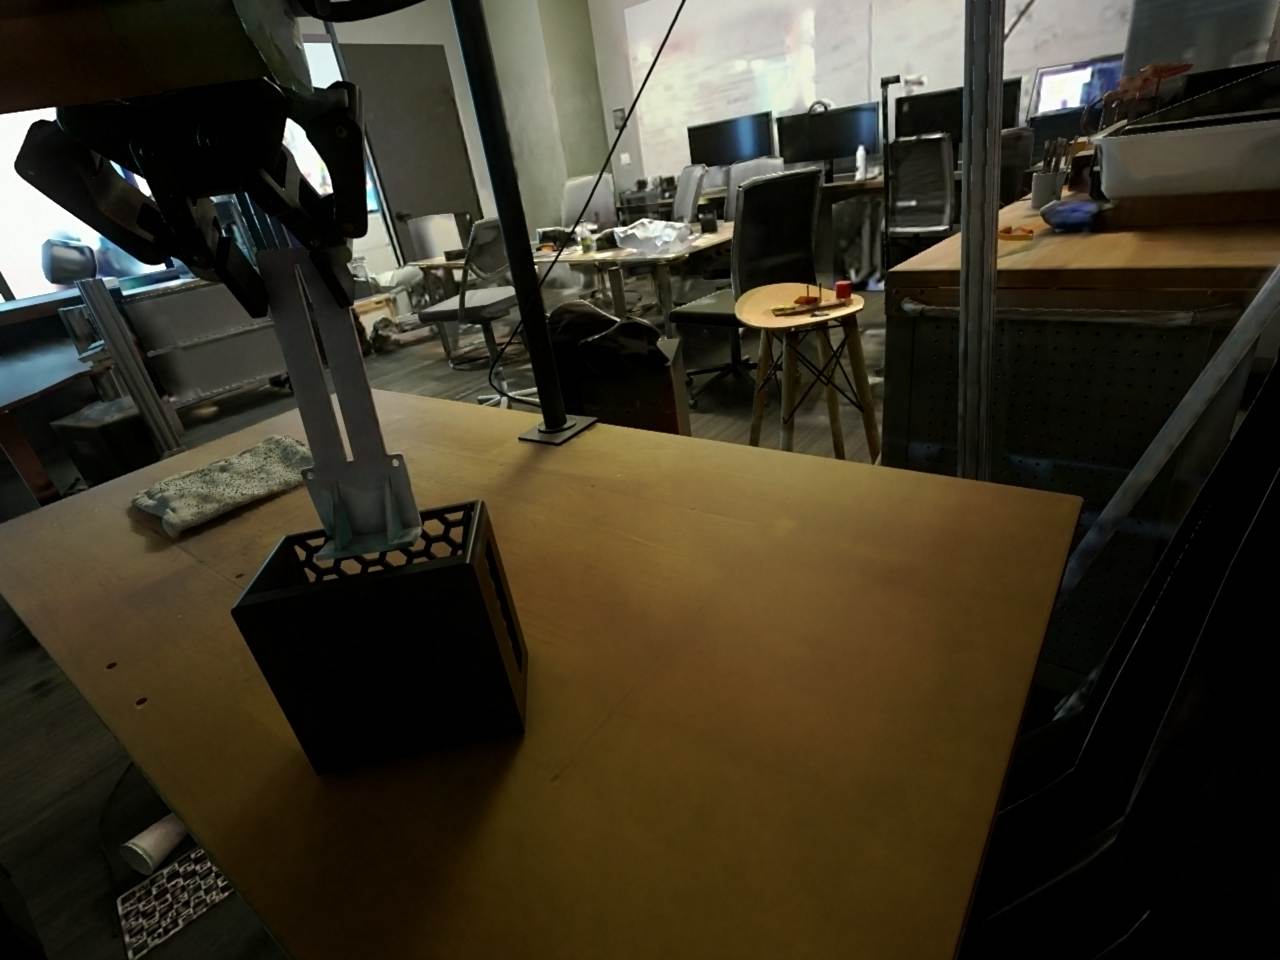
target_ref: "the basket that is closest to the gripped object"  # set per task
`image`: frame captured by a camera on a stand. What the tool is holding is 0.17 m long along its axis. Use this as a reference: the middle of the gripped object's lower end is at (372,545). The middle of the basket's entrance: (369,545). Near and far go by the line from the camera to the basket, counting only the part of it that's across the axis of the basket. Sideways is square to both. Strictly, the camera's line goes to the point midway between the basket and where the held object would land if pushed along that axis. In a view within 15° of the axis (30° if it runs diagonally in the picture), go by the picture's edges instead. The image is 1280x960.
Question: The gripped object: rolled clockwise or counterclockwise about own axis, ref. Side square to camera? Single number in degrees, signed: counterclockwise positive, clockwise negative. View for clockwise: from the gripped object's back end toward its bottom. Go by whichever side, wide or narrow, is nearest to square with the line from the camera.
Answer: -19
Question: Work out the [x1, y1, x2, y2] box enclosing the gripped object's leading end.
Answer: [316, 530, 423, 561]
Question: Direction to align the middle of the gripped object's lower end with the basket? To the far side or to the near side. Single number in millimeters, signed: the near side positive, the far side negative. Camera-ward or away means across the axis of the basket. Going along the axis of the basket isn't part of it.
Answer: -11
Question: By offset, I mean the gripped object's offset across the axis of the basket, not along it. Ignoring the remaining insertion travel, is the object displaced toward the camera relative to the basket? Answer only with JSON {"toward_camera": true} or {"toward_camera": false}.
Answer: {"toward_camera": true}
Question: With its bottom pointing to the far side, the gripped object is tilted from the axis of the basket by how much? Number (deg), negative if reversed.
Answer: -8
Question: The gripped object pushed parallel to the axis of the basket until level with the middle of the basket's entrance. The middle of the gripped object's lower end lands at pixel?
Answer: (374,551)
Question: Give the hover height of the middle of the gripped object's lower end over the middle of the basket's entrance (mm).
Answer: 4 mm
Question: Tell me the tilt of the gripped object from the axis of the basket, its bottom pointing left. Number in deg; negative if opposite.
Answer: +6
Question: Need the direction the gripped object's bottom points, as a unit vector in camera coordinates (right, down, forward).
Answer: [0.12, 0.95, 0.29]
